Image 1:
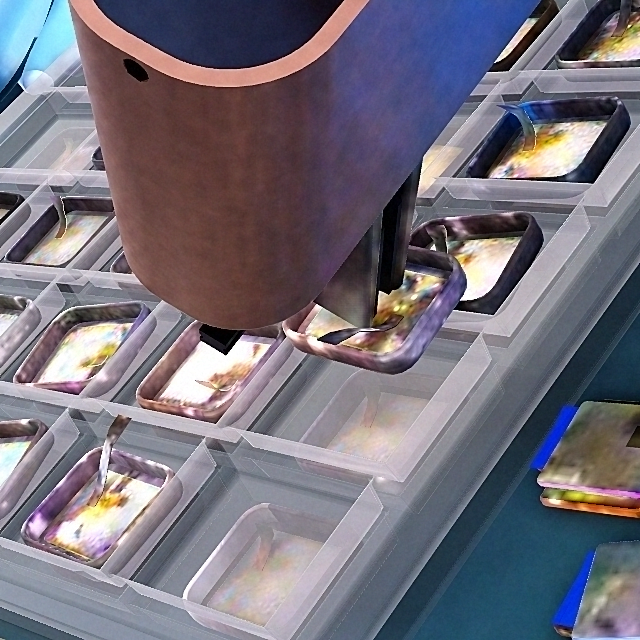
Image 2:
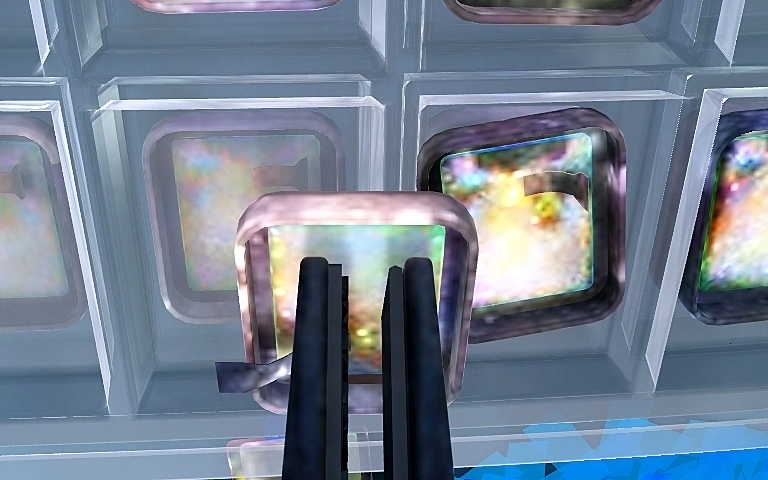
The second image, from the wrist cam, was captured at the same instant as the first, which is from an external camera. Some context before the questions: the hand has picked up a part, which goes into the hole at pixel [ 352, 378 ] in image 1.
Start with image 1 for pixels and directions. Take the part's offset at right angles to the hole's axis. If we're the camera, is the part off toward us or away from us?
away from us

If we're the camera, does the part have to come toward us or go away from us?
toward us

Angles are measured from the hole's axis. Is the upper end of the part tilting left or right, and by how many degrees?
Right, 2 degrees

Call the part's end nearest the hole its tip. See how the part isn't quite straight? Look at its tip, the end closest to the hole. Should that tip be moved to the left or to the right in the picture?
Right

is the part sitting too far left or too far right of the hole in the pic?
too far right

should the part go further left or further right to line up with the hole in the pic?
further left

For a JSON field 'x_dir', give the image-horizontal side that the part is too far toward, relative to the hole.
right

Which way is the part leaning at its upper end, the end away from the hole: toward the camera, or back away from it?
Toward the camera
